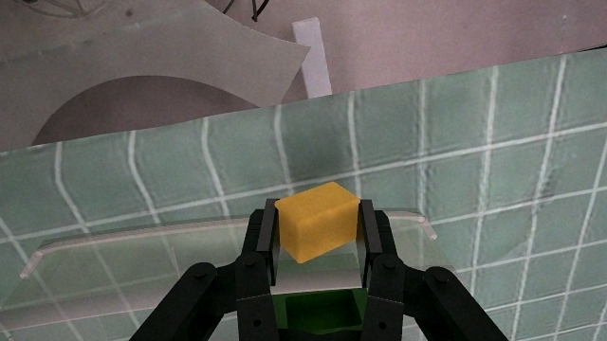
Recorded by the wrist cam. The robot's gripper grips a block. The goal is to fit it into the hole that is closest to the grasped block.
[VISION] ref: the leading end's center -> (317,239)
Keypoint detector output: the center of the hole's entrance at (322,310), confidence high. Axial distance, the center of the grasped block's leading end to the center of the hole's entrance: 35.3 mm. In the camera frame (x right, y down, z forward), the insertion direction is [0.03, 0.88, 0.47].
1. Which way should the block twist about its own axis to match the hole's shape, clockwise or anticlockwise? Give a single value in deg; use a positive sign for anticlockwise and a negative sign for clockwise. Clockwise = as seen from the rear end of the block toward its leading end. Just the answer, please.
-26
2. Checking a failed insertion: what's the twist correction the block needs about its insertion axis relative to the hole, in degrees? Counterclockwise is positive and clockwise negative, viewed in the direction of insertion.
-26°
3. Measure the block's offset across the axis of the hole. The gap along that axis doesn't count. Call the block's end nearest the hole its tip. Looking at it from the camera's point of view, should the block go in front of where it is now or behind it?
front
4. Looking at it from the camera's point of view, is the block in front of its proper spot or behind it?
behind
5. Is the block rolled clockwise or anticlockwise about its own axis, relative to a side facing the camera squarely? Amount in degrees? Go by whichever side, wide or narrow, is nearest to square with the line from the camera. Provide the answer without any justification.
anticlockwise, 35°
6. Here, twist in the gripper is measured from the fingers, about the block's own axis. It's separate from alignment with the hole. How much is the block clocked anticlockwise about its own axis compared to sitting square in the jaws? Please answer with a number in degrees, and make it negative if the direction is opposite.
35
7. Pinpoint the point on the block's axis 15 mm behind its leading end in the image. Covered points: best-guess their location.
(317,215)
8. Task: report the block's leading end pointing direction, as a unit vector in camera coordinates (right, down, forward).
[0.01, 0.89, 0.46]
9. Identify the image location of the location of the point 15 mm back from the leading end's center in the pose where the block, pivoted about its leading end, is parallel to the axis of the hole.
(316,215)
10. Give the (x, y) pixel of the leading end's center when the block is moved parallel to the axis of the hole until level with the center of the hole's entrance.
(318,291)
